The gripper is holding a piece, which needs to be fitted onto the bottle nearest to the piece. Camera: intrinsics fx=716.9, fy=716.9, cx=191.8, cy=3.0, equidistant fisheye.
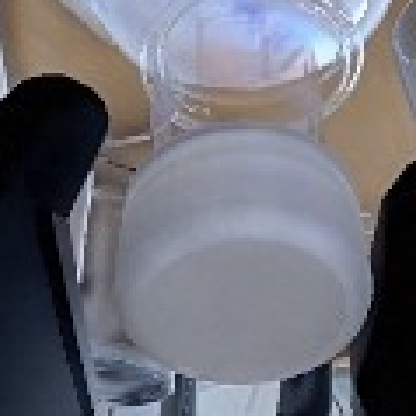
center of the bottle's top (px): (238, 143)
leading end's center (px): (240, 215)
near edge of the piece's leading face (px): (237, 118)
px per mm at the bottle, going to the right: 7.4
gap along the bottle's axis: 9.9 mm
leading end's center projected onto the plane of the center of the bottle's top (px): (238, 155)
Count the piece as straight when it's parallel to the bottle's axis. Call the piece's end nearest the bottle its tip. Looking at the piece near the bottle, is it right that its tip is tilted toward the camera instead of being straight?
No
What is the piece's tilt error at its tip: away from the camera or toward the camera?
The tip is off by 15° away from the camera.
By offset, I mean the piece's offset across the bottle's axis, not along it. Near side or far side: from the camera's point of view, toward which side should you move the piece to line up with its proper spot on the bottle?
Near side
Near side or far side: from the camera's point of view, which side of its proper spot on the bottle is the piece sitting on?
Far side
